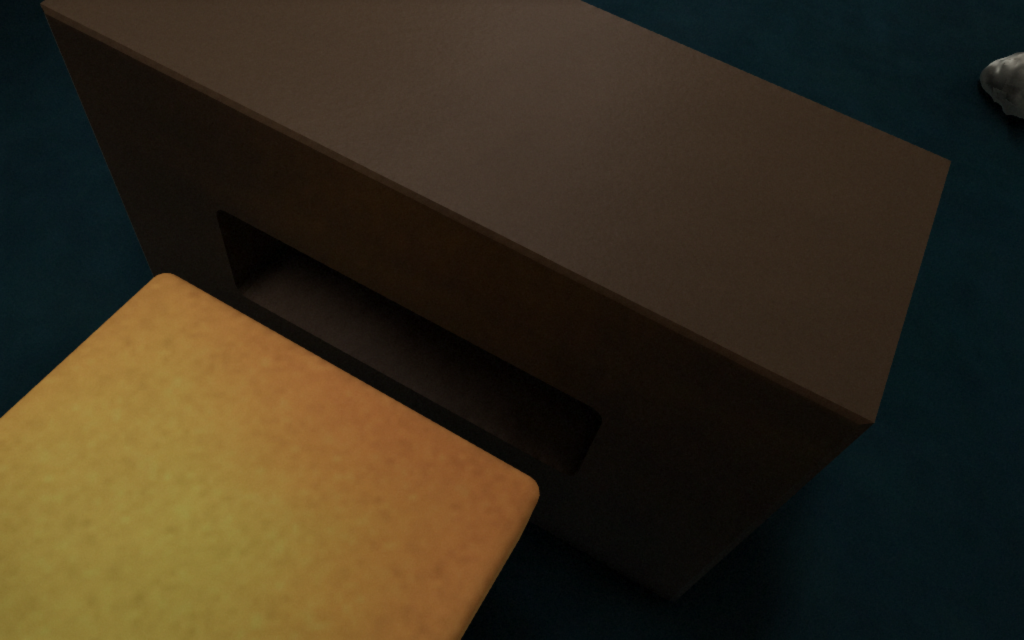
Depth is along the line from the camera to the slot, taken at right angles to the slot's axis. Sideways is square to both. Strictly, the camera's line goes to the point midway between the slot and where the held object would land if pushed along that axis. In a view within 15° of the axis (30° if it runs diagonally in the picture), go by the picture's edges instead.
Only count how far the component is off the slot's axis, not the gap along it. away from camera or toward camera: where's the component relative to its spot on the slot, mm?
toward camera, 2.1 mm
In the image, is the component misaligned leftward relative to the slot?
Yes
